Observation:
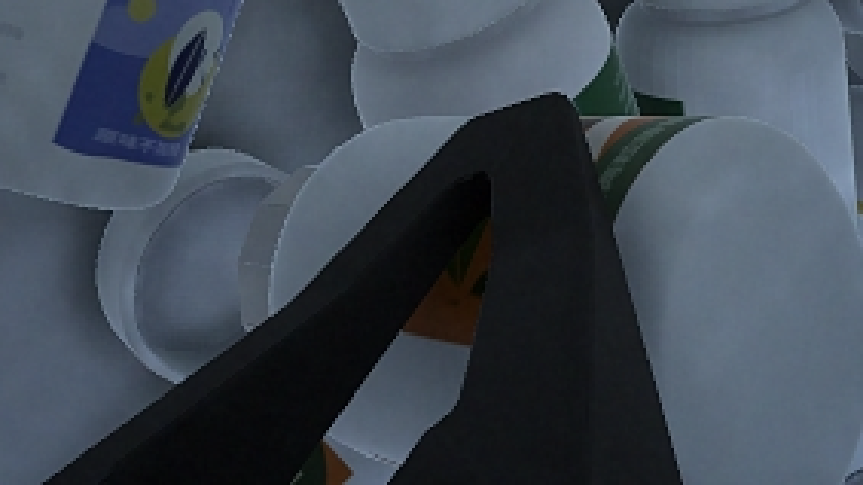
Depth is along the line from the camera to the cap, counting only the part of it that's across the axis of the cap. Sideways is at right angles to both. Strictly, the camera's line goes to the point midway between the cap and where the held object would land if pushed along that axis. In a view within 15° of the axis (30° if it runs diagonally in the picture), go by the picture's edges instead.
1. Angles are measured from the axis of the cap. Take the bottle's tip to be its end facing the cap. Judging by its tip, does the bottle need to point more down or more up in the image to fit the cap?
up

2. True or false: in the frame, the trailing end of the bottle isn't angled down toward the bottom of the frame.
True

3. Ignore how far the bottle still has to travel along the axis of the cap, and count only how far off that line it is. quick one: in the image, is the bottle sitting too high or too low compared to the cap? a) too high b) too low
a

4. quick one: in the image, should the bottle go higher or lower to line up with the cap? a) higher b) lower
b

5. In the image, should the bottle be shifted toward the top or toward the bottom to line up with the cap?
Toward the bottom
